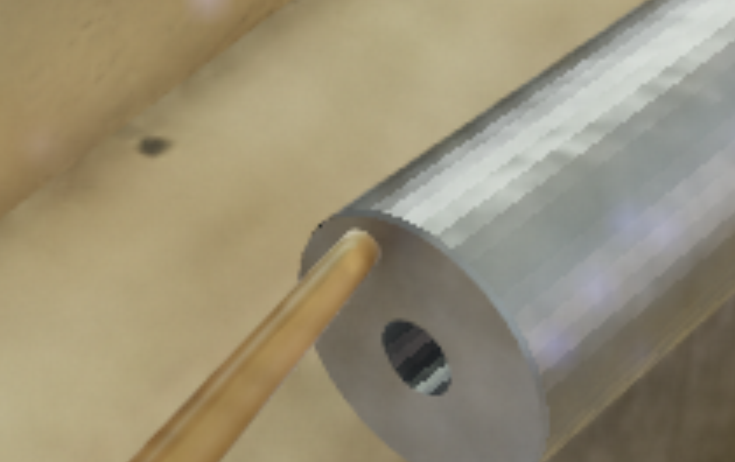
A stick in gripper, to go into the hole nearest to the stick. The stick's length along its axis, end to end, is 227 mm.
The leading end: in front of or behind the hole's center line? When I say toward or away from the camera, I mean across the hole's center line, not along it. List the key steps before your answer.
Leading end at (363, 246), hole at (416, 358)
Gap along the axis ≈ 0.9 mm
Pushed straight in, it lands at (371, 240)
Its miss has a component of 35.5 px toward the viewer
Scale that way ≈ 7.16 px/mm
Offset = 35.5 / 7.16 = 5.0 mm
So: In front
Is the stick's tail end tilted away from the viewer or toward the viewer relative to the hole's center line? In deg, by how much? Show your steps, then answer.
If it were straight, the stick would be seen about 56° from end-on
It's seen about 54° from end-on
Its tail end leans 56 - 54 = 2° toward the viewer, so its leading end points away from the viewer
So: 2 degrees toward
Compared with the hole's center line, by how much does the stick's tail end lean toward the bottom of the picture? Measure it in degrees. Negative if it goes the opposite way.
11
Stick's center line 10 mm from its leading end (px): (291, 329)
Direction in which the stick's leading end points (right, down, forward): [0.45, -0.69, 0.57]
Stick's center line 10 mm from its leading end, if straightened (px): (271, 311)
